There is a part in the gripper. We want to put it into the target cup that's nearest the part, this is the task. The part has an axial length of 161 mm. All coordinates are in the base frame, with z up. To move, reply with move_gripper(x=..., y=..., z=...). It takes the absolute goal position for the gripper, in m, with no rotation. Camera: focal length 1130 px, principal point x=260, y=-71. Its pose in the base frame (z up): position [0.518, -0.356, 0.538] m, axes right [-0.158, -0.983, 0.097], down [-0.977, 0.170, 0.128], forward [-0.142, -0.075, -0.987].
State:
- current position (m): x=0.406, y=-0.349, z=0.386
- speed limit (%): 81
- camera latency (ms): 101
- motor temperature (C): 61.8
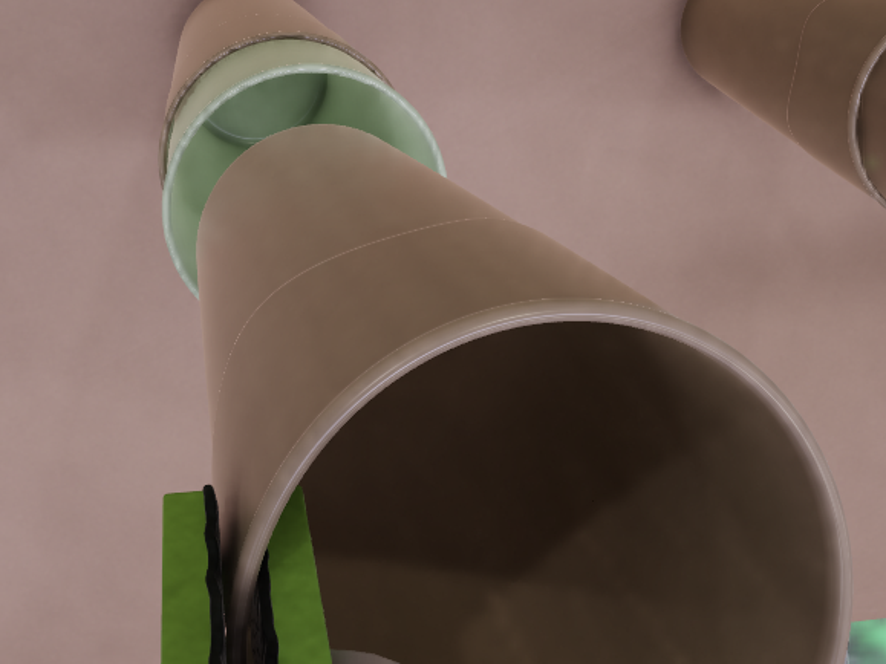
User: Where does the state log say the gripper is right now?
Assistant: x=0.406, y=-0.349, z=0.386
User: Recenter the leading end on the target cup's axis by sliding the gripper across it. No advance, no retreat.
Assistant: move_gripper(x=0.401, y=-0.351, z=0.386)
